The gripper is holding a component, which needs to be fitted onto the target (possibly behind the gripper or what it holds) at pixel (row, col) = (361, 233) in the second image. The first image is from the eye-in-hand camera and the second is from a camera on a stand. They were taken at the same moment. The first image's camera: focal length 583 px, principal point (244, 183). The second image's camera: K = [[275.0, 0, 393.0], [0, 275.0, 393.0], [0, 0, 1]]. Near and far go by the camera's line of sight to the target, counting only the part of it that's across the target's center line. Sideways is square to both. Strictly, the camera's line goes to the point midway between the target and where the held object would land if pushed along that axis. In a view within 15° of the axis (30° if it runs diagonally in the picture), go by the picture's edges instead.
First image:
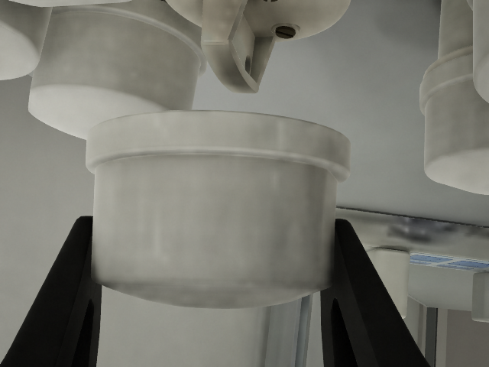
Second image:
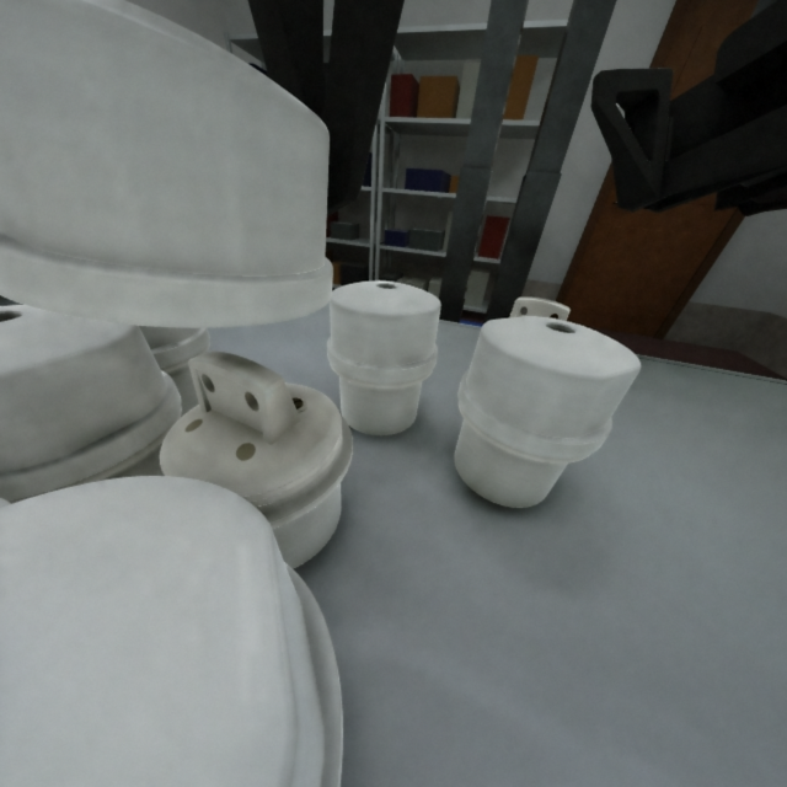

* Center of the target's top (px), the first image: (230, 79)
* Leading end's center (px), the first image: (220, 144)
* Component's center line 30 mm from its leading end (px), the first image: (214, 300)
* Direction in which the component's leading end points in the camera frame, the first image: [0.03, -0.99, 0.15]
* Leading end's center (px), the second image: (199, 276)
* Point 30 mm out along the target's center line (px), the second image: (185, 192)
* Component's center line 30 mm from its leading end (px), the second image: (159, 46)
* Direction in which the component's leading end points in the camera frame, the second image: [-0.20, 0.82, 0.54]
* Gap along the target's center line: 16 mm
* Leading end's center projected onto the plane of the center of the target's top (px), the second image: (222, 352)
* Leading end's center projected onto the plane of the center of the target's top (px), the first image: (230, 67)

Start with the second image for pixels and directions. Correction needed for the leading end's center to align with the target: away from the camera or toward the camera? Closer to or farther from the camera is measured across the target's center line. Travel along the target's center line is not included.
Toward

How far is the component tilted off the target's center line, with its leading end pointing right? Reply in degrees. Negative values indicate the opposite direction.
-6

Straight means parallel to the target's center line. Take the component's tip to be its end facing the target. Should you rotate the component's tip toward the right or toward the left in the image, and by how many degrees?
Toward the right, 6°
